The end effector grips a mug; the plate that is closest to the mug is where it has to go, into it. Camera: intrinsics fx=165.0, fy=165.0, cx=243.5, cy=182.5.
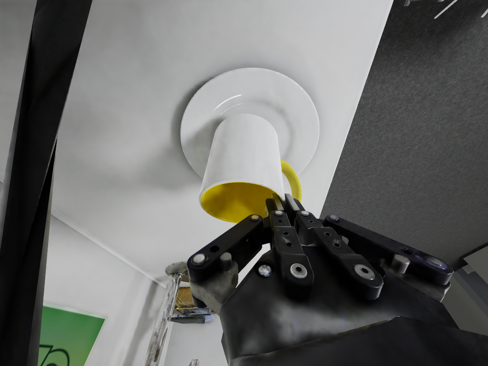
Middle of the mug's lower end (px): [245, 142]
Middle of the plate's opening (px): [249, 148]
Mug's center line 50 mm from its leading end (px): [244, 170]
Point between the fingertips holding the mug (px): [279, 202]
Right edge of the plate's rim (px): [314, 144]
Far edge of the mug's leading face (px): [247, 163]
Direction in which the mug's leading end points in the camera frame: [0.05, -0.79, 0.61]
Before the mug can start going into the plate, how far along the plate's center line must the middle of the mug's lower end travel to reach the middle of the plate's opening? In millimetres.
Hard to tell from this far: probably 0 to 25 mm. A closer look would help.
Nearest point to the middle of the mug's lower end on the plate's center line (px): [250, 151]
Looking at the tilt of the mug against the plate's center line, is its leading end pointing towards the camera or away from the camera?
Towards
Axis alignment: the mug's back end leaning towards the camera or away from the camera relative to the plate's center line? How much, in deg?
Away, 9°
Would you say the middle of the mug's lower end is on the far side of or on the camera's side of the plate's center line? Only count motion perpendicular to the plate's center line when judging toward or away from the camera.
Camera's side
